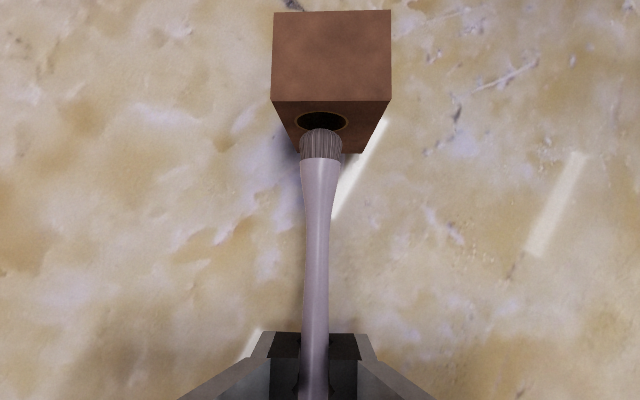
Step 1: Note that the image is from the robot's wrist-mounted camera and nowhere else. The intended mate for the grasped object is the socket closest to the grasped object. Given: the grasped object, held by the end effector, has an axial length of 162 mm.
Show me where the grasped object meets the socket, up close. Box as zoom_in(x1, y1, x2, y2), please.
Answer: zoom_in(230, 60, 480, 310)
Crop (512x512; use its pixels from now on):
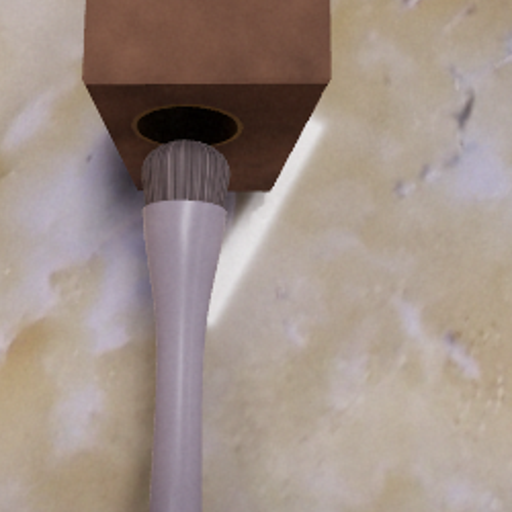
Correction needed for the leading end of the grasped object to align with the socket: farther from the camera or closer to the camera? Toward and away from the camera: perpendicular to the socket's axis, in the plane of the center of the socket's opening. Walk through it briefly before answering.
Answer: Leading end at [186, 144], socket at [187, 128]
Gap along the axis ≈ 2.3 mm
Pushed straight in, it lands at [186, 133]
Its miss has a component of 4.2 px farther from the camera
Scale that way ≈ 2.38 px/mm
Offset = 4.2 / 2.38 = 1.8 mm
Final answer: closer
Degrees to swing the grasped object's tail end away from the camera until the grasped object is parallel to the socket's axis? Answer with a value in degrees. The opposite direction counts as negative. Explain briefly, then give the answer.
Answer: Leading end at [186, 144]
50 mm back along its center line: [178, 410]
If it were straight, that would be at [180, 409]
The difference has a component of 0.9 px closer to the camera
At about 1.2 px/mm, that's 0.9 / 1.2 = 0.8 mm
Its tail end leans asin(0.8 / 50) = 1° that way, so its leading end points farther from the camera
Final answer: +1
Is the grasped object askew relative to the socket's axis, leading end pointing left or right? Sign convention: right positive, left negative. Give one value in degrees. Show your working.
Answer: Leading end at [186, 144]
50 mm back along its center line: [178, 410]
If it were straight, that would be at [180, 409]
The difference has a component of 2.2 px left
At about 5.49 px/mm, that's 2.2 / 5.49 = 0.4 mm
Its tail end leans asin(0.4 / 50) = 0° that way
Final answer: 0
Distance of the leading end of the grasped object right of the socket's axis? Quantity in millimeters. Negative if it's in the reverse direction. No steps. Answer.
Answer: -0.1
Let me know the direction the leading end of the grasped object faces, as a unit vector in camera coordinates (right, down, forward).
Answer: [0.03, -1.00, 0.09]
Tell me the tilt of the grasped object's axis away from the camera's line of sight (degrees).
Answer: 66°
